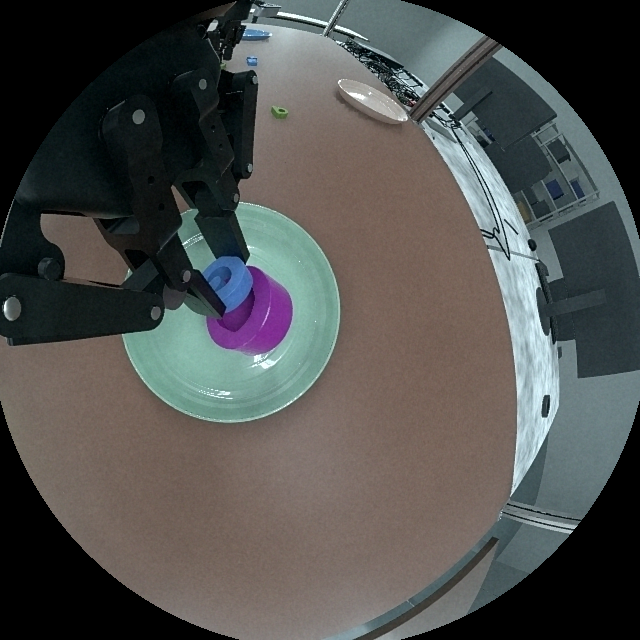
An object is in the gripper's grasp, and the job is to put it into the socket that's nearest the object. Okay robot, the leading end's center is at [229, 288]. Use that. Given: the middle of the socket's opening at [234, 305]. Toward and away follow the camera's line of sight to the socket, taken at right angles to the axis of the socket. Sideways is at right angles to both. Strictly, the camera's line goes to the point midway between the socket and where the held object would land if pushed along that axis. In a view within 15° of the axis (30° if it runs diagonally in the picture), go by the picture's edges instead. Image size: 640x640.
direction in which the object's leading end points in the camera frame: [0.16, 0.42, 0.89]
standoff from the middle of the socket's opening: 8 mm
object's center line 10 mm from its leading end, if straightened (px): [218, 282]
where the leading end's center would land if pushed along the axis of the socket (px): [237, 292]

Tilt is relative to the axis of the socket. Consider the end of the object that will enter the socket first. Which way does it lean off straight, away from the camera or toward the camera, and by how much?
Away from the camera, 6°

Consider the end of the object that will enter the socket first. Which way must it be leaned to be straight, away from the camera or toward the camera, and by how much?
Toward the camera, 6°

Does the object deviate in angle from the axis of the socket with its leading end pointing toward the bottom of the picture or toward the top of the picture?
down

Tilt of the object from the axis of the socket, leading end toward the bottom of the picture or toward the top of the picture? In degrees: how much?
14° down

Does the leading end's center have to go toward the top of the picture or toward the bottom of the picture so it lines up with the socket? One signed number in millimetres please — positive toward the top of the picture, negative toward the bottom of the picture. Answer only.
-8
